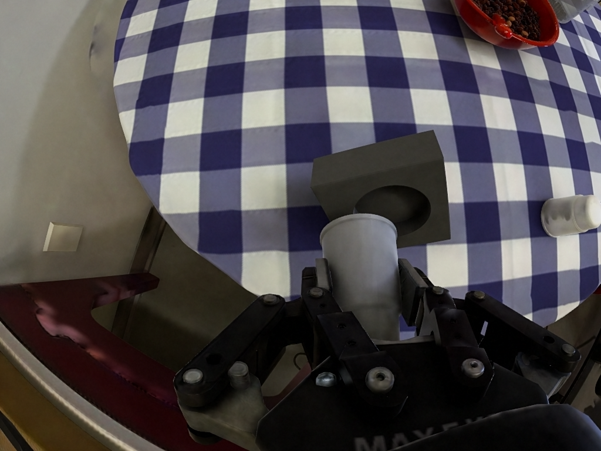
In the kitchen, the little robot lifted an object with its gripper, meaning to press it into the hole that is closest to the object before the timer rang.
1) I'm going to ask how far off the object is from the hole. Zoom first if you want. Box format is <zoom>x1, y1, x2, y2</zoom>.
<zoom>250, 140, 530, 420</zoom>
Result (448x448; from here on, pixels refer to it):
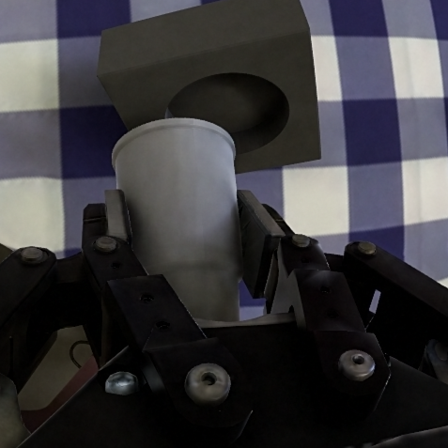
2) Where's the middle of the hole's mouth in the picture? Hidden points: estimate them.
[227, 118]
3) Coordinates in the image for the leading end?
[173, 155]
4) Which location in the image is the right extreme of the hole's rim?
[289, 114]
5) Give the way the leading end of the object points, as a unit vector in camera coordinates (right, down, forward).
[0.03, -0.82, 0.58]
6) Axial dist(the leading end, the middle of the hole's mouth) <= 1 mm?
no
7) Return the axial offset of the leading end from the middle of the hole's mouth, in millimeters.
16.1
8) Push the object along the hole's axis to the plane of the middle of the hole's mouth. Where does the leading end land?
[173, 121]
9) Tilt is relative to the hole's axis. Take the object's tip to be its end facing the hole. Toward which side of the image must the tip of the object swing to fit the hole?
Right
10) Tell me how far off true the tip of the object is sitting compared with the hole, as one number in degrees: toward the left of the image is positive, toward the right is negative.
4°
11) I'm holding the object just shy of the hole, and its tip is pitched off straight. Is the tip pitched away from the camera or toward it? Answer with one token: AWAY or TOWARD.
TOWARD
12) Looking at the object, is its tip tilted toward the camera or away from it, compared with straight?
toward
